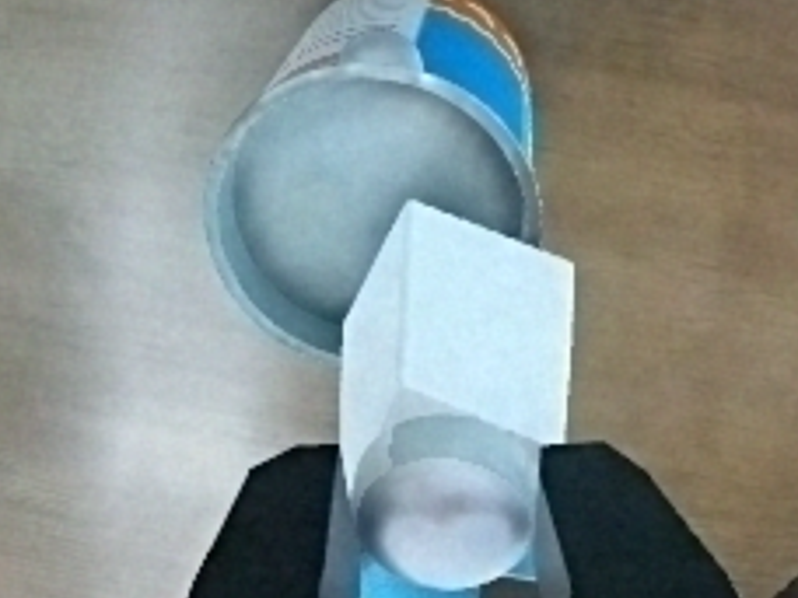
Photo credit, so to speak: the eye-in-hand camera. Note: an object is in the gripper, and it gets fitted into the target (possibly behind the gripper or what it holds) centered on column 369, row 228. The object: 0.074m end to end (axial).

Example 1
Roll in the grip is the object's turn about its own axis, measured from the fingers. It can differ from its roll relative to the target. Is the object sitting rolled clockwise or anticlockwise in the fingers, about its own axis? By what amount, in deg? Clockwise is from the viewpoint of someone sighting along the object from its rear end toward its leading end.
Clockwise, 27 degrees

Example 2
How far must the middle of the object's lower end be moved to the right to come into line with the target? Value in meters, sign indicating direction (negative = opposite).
-0.0196

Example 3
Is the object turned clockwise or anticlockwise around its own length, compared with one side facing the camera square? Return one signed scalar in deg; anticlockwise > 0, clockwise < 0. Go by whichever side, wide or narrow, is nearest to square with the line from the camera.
-19

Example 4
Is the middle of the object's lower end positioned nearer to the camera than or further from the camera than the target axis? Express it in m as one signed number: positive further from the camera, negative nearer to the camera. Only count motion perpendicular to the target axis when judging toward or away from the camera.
0.0105

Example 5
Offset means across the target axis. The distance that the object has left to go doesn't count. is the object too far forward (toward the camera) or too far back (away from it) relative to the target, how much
too far back, 10.5 mm

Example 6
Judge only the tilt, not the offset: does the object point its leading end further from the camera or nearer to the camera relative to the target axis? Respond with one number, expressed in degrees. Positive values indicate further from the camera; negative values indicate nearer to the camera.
1

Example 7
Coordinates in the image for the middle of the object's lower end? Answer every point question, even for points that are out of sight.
[459, 296]

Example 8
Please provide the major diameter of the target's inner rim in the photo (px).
311 px

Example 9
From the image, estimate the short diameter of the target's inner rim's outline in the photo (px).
279 px

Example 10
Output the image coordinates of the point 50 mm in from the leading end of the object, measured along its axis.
[446, 445]

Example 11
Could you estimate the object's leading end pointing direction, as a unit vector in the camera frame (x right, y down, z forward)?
[0.00, -0.42, 0.91]

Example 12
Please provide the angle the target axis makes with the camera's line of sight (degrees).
26 degrees

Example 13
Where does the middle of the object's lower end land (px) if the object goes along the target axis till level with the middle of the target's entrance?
[459, 292]

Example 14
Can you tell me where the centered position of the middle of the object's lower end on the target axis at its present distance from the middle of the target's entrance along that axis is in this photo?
[369, 231]

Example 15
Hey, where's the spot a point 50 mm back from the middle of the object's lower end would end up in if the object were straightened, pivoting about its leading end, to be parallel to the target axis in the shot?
[446, 448]
